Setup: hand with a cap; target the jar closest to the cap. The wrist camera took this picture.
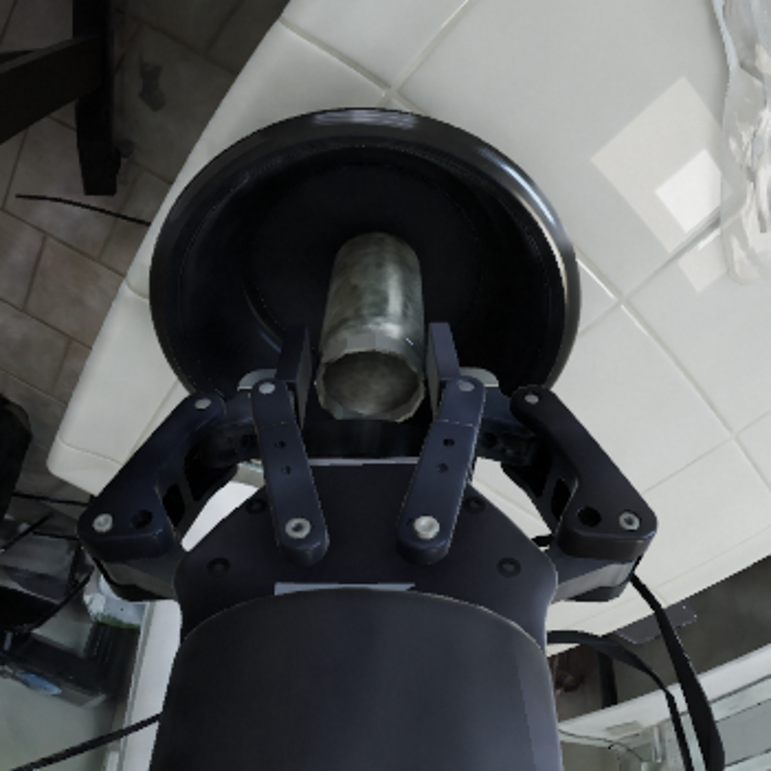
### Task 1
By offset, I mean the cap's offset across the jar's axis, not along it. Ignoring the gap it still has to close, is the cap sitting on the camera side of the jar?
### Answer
Yes
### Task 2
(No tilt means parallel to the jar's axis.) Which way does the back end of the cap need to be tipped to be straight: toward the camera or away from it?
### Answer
The back end needs to be tipped toward the camera.
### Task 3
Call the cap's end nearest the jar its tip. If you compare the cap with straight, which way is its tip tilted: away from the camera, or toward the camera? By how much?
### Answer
Toward the camera, 26 degrees
